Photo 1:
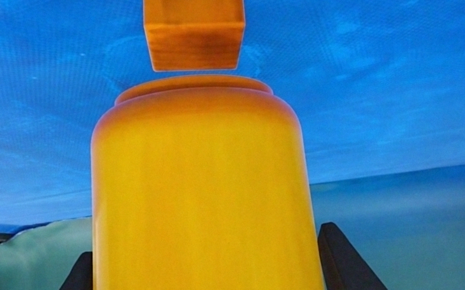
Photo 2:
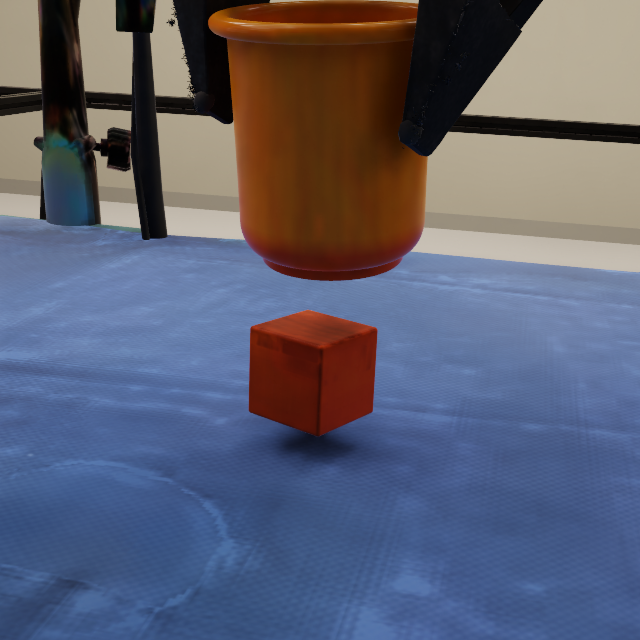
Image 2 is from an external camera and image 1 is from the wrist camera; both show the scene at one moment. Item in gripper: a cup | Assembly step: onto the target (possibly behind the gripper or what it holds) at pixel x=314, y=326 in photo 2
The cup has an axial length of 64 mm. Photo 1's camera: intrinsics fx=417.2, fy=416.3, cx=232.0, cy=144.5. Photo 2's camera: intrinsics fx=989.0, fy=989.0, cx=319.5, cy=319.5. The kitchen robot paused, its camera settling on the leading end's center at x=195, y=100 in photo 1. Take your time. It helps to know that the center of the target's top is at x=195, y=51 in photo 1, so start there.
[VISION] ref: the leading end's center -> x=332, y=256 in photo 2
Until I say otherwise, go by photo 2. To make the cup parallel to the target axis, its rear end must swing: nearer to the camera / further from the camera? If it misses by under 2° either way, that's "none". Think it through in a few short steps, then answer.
If it were straight, the cup would be seen about 77° from end-on
It's seen about 71° from end-on
Its rear end leans 77 - 71 = 6° nearer to the camera, so its leading end points further from the camera
So: Further

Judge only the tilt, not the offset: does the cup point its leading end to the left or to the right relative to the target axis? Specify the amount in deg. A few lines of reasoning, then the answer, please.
Leading end at x=332, y=256
50 mm back along its center line: x=331, y=68
If it were straight, that would be at x=341, y=66
The difference has a component of 10.4 px to the left
At about 3.93 px/mm, that's 10.4 / 3.93 = 2.6 mm
Its rear end leans asin(2.6 / 50) = 3° that way, so its leading end points to the right
So: 3° right

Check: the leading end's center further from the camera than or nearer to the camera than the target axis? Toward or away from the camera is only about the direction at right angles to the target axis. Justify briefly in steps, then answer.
Photo 2: leading end at x=332, y=256, target at x=314, y=326
Photo 1: leading end at x=195, y=100, target at x=195, y=51
Let g be the gap along the axis, d the offset away from photo 2's camera, and s the offset to the right in photo 2
s ≈ 4.1 mm
In photo 2 it looks 19.2 mm out along the axis: 0.96 g + 0.29 d = 19.2
In photo 1 it looks 11.8 mm out along the axis: 0.87 g - 0.39 d - 0.3 s = 11.8
Solving: g = 18.0 mm, d = 6.7 mm
So: Further
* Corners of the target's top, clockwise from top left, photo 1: x=142, y=26, x=247, y=24, x=237, y=70, x=152, y=73
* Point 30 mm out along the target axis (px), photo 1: x=201, y=155
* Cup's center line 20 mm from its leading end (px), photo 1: x=201, y=181
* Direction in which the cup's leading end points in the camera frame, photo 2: [0.01, 0.92, 0.39]
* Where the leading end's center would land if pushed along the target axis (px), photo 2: x=329, y=320
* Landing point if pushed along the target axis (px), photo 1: x=191, y=35

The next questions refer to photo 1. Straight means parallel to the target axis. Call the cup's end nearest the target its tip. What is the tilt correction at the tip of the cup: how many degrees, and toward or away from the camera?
7° away from the camera

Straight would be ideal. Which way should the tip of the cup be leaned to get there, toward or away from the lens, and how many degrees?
Away from the lens, 7°
